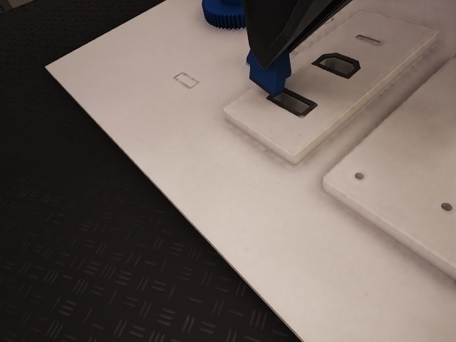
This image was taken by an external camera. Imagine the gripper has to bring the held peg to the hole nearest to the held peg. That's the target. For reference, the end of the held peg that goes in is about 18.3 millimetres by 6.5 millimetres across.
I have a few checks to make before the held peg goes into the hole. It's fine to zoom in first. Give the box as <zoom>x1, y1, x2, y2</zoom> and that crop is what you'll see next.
<zoom>190, 10, 350, 170</zoom>
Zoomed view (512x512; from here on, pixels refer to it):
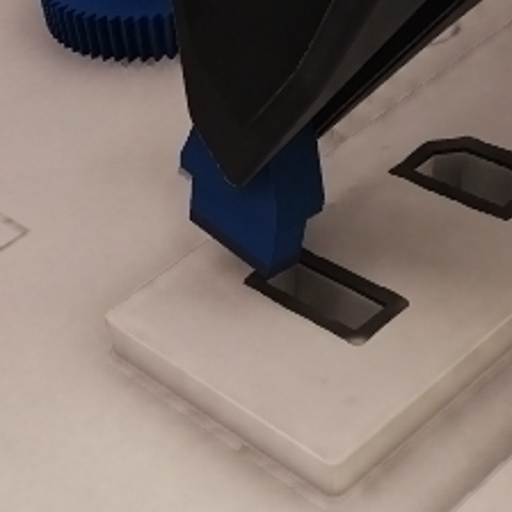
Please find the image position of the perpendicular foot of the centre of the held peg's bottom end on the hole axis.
x=322, y=253
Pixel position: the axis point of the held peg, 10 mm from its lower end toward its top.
x=249, y=185
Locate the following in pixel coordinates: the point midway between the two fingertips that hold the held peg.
x=240, y=134
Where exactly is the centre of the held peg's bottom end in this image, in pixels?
x=242, y=240
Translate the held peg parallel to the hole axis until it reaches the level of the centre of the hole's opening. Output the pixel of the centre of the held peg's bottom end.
x=246, y=278
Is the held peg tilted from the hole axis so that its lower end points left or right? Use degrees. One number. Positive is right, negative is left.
-10.6
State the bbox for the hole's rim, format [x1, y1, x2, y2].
[261, 255, 389, 331]
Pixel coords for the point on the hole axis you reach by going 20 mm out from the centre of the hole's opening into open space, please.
x=320, y=181
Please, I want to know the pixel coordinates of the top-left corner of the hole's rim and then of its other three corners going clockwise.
x=261, y=279, x=293, y=255, x=389, y=304, x=355, y=331
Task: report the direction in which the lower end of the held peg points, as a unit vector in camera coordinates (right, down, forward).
[0.00, 0.59, 0.81]
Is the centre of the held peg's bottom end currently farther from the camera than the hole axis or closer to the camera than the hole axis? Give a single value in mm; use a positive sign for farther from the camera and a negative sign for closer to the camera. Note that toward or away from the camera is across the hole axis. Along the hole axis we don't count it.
5.2
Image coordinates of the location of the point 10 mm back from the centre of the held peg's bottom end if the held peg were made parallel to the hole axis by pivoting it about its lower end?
x=237, y=185
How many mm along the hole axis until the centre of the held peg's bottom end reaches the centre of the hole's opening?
7.4 mm
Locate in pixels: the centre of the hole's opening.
x=323, y=291
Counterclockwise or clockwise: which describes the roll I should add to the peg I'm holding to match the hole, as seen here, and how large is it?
Counterclockwise, 3.0°.
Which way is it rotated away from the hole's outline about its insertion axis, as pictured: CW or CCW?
CW
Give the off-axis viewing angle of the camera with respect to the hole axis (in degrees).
49.5°
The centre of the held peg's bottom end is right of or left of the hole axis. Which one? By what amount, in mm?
Left, 11.7 mm
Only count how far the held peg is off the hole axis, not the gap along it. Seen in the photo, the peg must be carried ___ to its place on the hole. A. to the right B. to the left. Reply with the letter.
A
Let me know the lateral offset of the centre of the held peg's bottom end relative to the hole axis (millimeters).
12.8 mm
